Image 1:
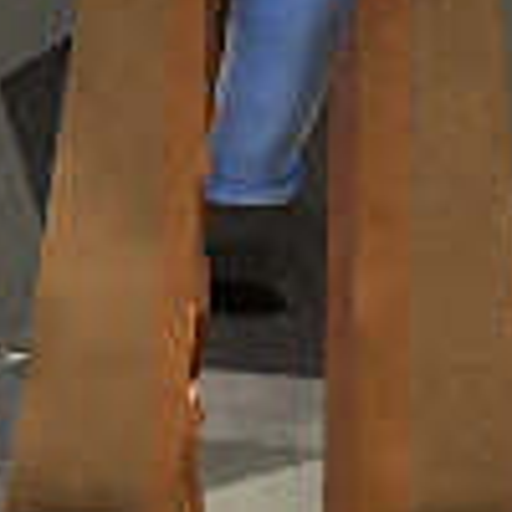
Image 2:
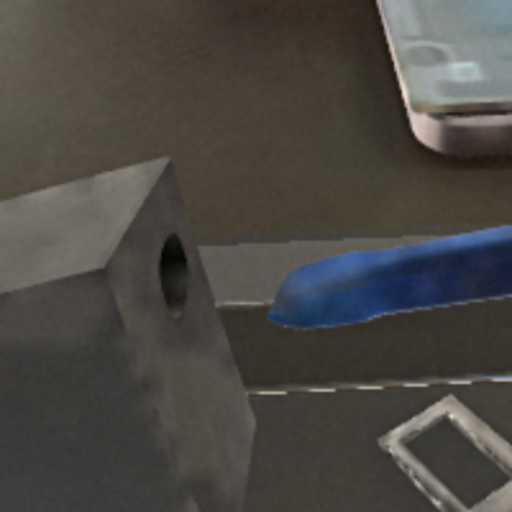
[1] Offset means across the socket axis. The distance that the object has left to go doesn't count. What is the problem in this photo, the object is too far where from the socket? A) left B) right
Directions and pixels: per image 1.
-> A
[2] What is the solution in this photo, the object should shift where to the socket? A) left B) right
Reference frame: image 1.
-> B
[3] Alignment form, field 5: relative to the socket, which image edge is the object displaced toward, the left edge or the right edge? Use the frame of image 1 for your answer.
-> Left edge
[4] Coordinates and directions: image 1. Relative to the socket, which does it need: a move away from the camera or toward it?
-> toward
